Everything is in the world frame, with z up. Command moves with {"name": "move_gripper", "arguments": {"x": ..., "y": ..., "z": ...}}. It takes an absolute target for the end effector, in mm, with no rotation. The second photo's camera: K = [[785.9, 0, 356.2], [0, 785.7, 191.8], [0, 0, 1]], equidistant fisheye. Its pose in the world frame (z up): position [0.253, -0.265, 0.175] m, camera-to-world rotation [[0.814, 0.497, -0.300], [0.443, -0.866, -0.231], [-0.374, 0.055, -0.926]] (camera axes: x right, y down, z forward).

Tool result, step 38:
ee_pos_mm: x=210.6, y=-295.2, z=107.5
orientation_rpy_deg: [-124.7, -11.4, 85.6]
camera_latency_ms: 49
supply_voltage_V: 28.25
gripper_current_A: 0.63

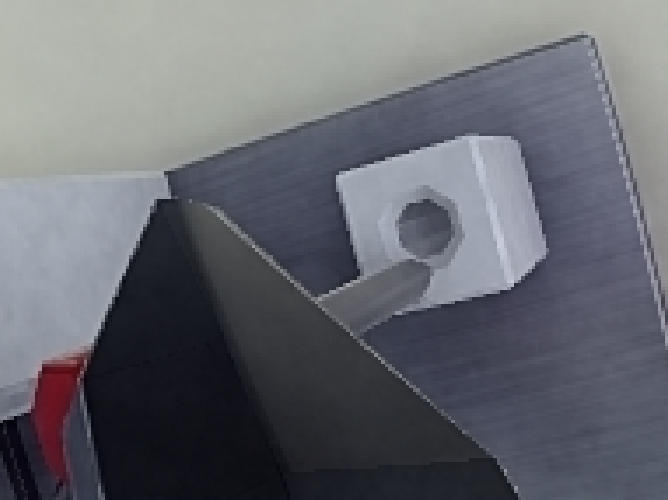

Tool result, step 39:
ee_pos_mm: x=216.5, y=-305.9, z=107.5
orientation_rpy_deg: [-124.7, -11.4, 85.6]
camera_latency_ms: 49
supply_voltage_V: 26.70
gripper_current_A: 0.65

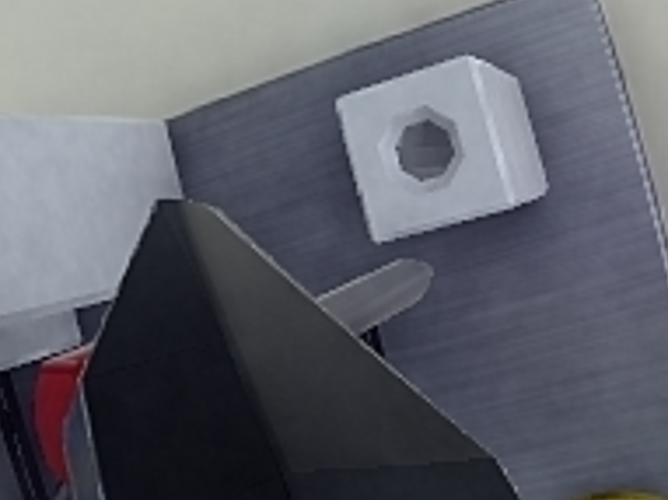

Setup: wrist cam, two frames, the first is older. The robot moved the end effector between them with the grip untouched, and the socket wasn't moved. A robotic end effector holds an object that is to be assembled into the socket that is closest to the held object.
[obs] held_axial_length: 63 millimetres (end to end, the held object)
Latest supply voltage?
26.70 V

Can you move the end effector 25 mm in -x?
{"name": "move_gripper", "arguments": {"x": 191.5, "y": -305.9, "z": 107.5}}

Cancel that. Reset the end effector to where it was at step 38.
{"name": "move_gripper", "arguments": {"x": 210.6, "y": -295.2, "z": 107.5}}
